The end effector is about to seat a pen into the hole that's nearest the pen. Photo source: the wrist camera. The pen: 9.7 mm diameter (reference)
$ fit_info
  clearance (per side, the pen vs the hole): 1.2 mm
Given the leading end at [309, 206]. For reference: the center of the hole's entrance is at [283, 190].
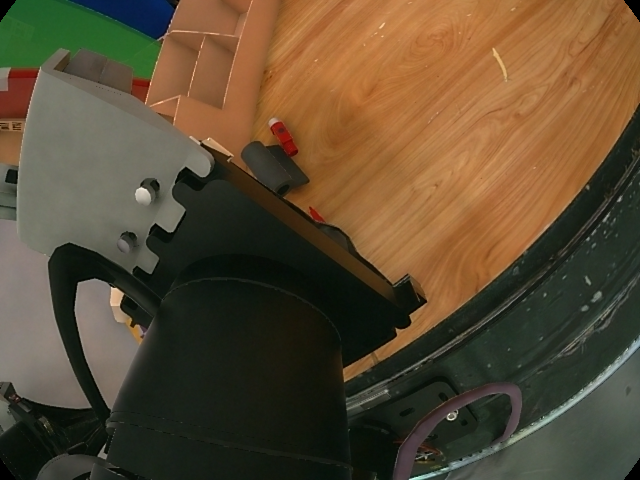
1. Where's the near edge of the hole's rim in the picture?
[280, 187]
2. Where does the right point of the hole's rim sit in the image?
[289, 185]
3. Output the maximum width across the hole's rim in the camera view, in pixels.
16 px
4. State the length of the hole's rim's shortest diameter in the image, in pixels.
7 px
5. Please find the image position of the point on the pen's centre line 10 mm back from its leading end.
[315, 216]
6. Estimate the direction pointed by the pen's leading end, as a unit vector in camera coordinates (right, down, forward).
[-0.46, -0.76, 0.46]
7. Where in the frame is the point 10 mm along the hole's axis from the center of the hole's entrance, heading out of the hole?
[290, 199]
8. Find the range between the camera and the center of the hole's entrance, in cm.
20.8 cm
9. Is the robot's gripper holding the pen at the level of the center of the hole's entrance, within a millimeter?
No
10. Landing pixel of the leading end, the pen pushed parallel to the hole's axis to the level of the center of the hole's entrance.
[291, 184]
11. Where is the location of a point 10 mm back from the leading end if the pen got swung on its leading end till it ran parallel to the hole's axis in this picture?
[317, 216]
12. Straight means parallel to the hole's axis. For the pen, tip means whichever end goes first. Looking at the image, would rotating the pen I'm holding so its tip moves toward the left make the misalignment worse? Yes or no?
No
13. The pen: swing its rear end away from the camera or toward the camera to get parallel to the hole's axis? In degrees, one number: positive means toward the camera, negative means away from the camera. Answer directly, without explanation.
-15
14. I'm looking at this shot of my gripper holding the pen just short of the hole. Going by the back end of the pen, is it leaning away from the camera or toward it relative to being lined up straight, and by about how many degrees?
Toward the camera, 15°
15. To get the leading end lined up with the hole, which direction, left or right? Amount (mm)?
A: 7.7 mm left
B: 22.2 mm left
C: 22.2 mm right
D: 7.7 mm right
A
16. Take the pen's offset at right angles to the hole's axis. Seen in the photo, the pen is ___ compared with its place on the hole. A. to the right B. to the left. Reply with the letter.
A
